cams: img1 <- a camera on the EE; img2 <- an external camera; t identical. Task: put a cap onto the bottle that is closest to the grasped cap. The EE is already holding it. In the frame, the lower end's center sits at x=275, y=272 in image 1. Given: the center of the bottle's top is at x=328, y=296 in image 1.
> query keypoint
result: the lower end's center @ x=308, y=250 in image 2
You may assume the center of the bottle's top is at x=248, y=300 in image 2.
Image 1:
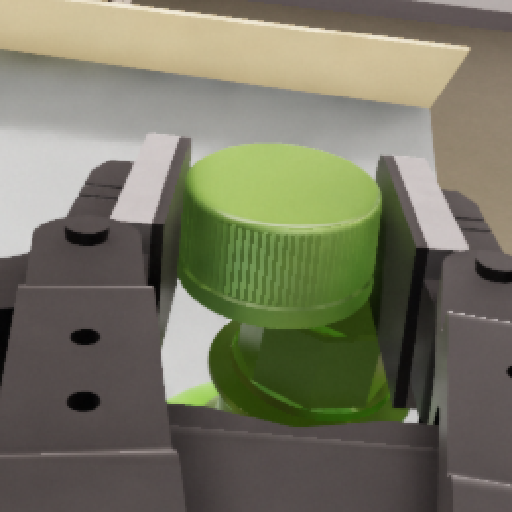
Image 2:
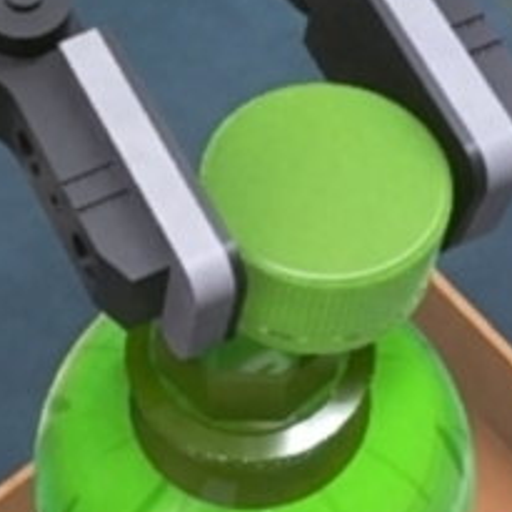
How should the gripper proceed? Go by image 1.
Swing the cap's rear end 5.7 degrees right, pivoting on its lower end. Move the cap 8.9 mm right and 2.5 mm farther from the camera. Then slide it straight on.
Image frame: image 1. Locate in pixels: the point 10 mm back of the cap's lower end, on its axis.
x=280, y=215
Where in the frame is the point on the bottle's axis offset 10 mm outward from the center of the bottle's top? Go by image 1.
x=341, y=241
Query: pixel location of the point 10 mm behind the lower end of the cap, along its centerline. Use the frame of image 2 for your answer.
x=319, y=206
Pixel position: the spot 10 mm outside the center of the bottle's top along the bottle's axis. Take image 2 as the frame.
x=248, y=262
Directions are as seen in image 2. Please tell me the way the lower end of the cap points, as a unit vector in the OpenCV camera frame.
[0.10, 0.46, 0.88]
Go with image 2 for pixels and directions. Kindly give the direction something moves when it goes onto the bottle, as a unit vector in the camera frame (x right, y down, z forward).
[0.19, 0.42, 0.89]
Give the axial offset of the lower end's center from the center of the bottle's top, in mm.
3.4
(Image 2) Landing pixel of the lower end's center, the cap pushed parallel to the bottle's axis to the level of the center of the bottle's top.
x=307, y=263
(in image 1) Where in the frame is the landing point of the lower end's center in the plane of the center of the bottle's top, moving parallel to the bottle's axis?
x=271, y=291
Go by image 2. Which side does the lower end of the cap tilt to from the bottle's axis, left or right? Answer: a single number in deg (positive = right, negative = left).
-5.0
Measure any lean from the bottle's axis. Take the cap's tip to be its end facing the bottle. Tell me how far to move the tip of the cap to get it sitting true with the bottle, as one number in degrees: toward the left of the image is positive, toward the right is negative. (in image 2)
-5.0°
